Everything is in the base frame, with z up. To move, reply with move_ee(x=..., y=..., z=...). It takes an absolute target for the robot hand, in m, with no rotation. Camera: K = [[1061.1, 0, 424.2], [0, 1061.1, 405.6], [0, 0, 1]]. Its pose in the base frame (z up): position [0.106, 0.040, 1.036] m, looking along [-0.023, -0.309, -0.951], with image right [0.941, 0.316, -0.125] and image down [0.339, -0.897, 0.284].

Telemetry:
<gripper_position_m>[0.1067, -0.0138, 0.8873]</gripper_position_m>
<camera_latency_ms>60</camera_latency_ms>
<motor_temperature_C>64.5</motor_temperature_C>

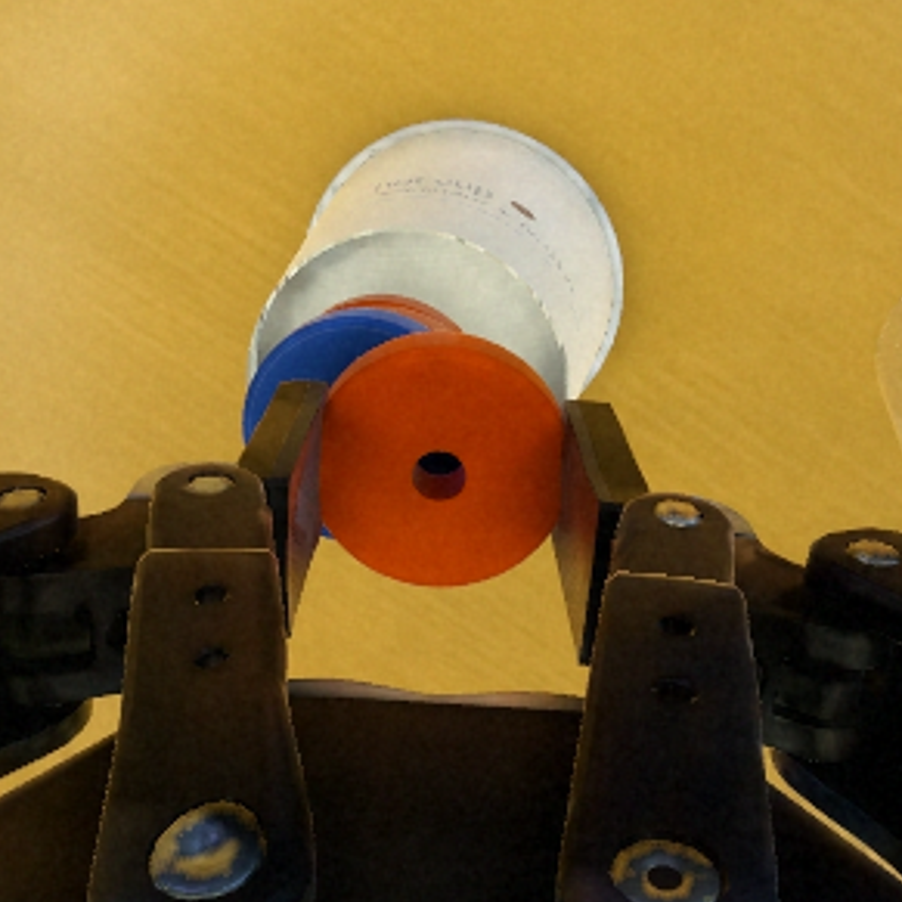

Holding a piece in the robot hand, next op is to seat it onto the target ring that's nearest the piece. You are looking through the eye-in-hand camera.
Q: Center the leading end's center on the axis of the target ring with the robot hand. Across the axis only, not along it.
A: move_ee(x=0.0940, y=-0.0186, z=0.8873)
